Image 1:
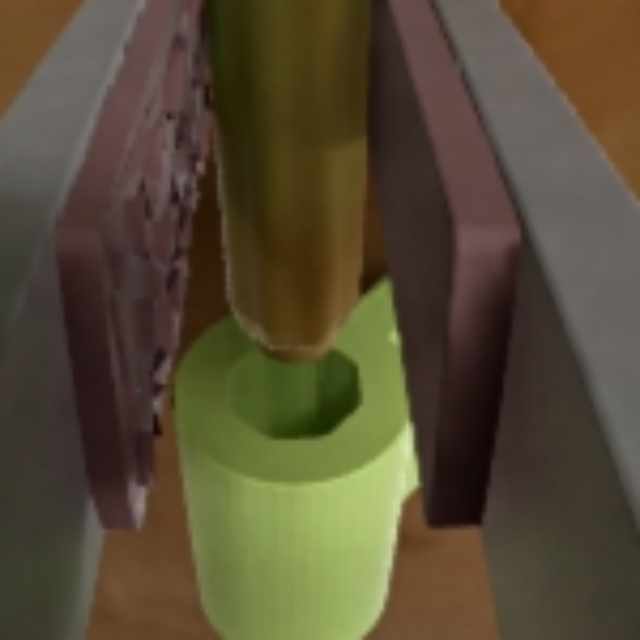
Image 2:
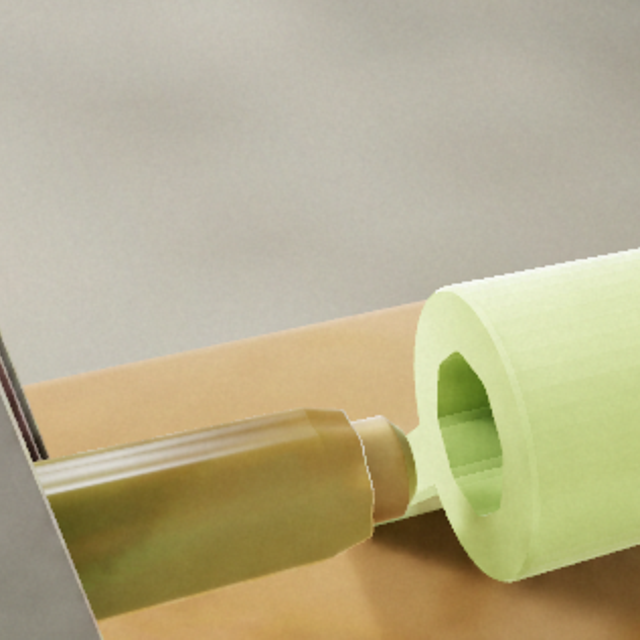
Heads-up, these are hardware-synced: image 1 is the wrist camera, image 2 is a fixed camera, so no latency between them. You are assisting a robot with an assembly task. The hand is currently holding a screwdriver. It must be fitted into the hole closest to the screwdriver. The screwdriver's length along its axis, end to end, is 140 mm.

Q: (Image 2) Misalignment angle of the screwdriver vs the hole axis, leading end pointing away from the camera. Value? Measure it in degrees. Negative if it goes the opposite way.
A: +1

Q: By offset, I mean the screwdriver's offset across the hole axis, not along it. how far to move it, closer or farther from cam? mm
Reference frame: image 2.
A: closer, 1 mm

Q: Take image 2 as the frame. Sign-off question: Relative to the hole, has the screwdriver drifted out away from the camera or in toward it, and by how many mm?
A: Out away from the camera, 1 mm
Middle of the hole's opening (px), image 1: (294, 386)
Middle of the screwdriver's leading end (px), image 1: (294, 339)
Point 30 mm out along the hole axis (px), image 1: (294, 198)
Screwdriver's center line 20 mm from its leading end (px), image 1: (292, 214)
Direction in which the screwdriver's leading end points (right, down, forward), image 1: [0.04, 0.82, 0.57]
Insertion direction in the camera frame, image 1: [0.02, 0.83, 0.55]
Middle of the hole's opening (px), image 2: (468, 434)
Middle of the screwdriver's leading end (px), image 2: (403, 463)
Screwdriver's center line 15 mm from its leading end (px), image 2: (254, 498)
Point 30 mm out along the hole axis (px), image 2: (165, 508)
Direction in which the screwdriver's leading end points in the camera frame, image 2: [0.89, -0.14, 0.43]
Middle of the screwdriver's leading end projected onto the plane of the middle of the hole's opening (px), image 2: (467, 447)
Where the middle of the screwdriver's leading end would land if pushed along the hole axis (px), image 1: (294, 376)
